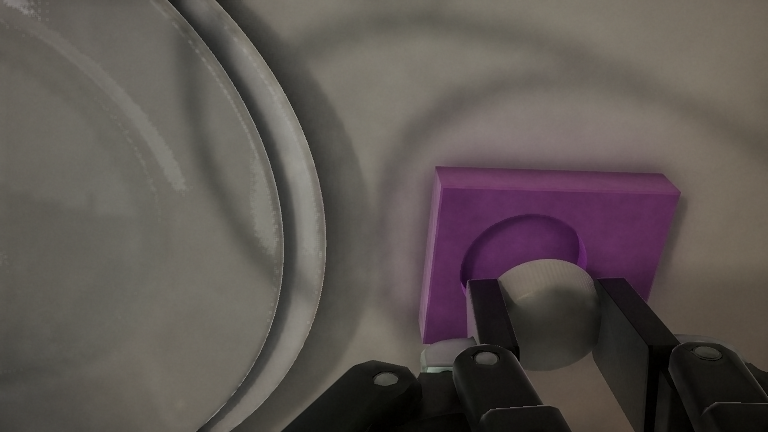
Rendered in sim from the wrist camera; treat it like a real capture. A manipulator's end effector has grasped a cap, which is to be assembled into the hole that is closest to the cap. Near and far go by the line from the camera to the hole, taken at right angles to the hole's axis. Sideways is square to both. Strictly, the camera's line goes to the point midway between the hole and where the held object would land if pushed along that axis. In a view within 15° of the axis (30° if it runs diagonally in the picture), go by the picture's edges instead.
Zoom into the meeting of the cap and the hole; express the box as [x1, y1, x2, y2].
[400, 192, 640, 432]
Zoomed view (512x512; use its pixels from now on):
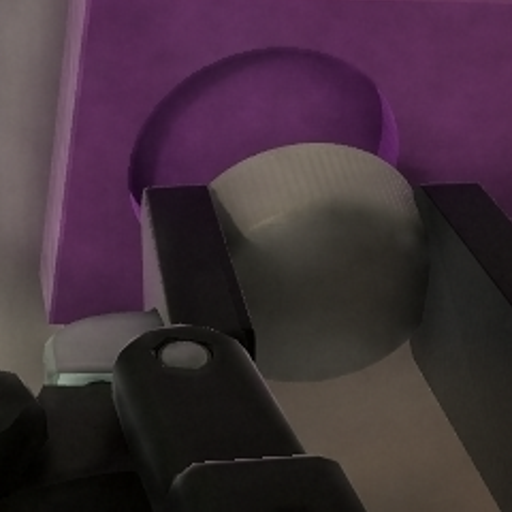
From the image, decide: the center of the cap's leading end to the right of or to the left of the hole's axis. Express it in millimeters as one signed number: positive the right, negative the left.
0.1
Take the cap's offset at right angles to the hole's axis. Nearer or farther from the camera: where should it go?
nearer
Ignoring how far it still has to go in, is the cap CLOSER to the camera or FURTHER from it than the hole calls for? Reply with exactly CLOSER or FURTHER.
FURTHER
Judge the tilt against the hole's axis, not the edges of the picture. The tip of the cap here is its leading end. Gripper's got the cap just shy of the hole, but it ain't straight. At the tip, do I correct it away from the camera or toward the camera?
Away
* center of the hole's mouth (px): (263, 166)
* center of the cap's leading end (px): (297, 241)
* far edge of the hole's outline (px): (306, 263)
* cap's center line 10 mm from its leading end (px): (318, 298)
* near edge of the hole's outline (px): (216, 60)
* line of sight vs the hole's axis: 37°
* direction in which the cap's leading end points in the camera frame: [-0.04, -0.53, 0.84]
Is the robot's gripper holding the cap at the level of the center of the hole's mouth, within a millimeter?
no
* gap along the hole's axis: 13.2 mm
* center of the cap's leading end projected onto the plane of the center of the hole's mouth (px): (269, 178)
